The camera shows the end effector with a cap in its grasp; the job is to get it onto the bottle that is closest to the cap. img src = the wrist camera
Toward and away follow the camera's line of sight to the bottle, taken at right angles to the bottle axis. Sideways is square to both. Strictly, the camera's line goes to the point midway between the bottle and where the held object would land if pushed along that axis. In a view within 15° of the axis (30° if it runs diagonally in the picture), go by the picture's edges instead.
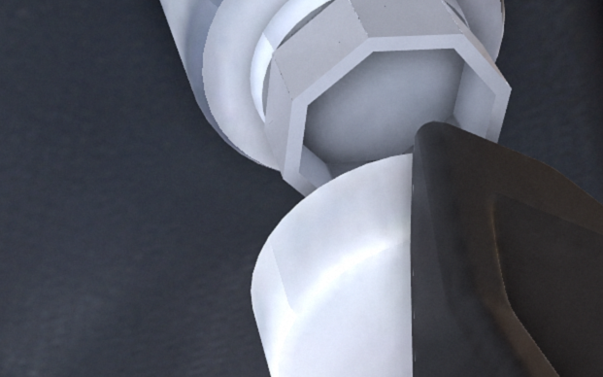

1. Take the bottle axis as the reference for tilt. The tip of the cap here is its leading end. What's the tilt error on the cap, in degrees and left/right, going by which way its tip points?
2° right

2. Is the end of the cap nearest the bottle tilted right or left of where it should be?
right

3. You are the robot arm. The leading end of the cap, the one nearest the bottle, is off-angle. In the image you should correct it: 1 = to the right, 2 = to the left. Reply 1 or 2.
2

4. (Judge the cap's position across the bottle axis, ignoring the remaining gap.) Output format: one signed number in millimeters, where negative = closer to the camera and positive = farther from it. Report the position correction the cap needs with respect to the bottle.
-6.6

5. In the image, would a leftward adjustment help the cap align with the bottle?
No

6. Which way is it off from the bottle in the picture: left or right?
Left
